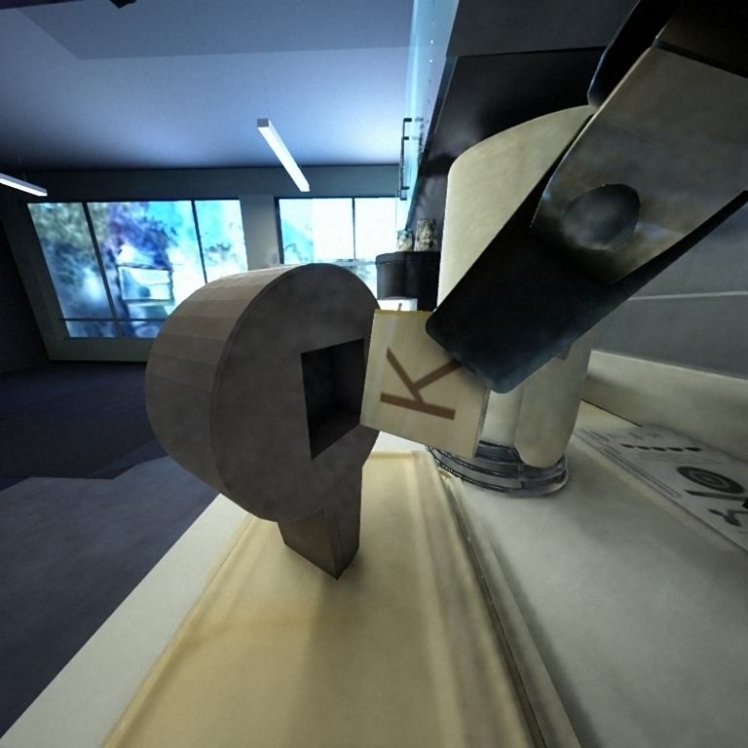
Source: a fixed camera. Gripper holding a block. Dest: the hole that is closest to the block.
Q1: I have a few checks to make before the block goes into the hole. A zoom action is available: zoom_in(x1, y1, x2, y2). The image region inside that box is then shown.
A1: zoom_in(210, 200, 510, 500)
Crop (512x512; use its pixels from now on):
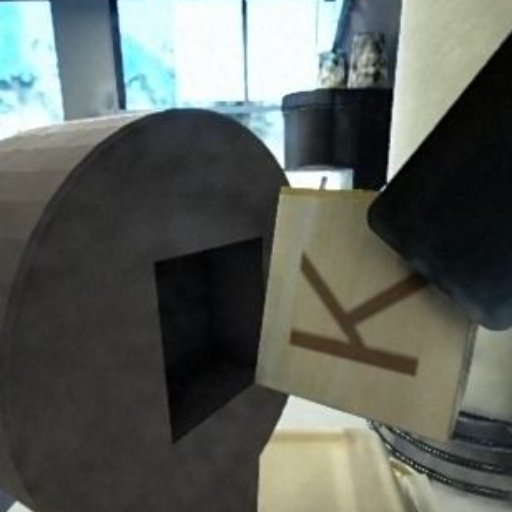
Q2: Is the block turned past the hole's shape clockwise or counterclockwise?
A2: clockwise
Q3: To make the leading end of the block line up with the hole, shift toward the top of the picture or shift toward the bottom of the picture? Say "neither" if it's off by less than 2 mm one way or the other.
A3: Down
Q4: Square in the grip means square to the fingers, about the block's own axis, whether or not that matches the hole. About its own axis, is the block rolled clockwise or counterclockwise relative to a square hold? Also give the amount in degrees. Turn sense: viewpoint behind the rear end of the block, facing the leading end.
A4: 10° clockwise
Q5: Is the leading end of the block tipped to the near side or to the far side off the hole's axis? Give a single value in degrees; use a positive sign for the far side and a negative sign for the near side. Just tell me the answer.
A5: -1
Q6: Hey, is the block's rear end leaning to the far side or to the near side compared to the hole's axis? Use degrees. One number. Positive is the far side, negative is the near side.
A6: 1
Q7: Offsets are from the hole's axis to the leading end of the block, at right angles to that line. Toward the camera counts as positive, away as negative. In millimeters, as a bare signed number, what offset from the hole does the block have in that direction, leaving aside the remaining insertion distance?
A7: -1.4
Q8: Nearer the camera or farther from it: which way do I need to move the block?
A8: Nearer the camera.
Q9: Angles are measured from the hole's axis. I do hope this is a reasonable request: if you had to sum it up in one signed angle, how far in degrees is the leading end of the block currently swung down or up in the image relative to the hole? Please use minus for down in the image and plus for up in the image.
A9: +2°
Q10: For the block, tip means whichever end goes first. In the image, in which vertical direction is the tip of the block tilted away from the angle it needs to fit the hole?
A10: Up
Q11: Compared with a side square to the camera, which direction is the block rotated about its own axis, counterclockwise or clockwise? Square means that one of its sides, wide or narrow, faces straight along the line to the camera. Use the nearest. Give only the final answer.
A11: Counterclockwise
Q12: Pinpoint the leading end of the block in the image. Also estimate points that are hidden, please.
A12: (305, 286)
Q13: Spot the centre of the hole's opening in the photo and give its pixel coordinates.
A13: (221, 330)
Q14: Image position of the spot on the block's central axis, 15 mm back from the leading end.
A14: (386, 301)
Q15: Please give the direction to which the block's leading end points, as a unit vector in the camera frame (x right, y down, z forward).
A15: [-0.87, -0.17, 0.47]
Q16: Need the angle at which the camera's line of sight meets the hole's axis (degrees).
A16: 54
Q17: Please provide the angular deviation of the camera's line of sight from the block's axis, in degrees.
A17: 65
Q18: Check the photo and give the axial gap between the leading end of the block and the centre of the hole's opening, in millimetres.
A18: 16.0
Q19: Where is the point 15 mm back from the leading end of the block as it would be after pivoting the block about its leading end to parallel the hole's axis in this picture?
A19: (386, 297)
